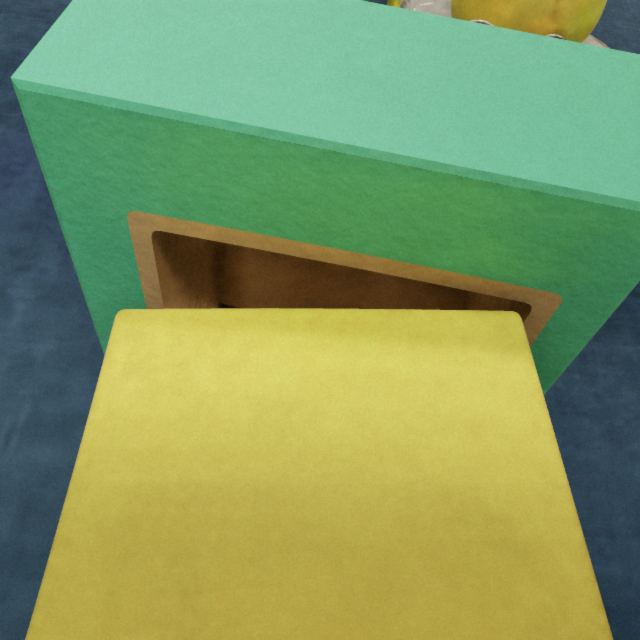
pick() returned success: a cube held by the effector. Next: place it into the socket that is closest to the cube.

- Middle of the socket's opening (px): x=321, y=367
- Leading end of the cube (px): x=316, y=419
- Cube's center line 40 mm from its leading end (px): x=316, y=617
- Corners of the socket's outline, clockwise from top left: x=149, y=226, x=536, y=304, x=434, y=460, x=180, y=409
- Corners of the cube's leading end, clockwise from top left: x=115, y=302, x=521, y=306, x=450, y=497, x=178, y=496
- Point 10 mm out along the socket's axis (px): x=313, y=406
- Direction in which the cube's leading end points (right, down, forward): [-0.01, -0.74, 0.67]
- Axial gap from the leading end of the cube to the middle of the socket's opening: 13.4 mm
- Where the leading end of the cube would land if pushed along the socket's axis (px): x=326, y=367
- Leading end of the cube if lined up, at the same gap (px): x=310, y=420
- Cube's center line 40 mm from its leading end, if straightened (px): x=277, y=620

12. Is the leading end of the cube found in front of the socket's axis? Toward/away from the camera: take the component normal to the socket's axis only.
Yes

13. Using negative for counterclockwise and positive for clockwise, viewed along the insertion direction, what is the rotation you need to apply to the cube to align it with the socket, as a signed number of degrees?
+6°

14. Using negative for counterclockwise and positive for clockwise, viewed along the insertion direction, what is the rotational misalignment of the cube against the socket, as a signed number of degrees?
-6°

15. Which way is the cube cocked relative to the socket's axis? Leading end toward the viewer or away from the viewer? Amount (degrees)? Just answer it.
Away, 7 deg

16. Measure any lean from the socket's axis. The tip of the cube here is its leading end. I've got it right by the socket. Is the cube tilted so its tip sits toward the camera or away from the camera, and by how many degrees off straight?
Tip away from the camera, 7°

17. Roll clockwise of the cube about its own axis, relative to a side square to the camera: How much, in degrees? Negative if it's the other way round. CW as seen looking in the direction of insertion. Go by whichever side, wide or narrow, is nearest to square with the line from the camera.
1

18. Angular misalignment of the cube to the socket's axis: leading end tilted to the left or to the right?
Left

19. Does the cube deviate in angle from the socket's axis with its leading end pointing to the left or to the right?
Left
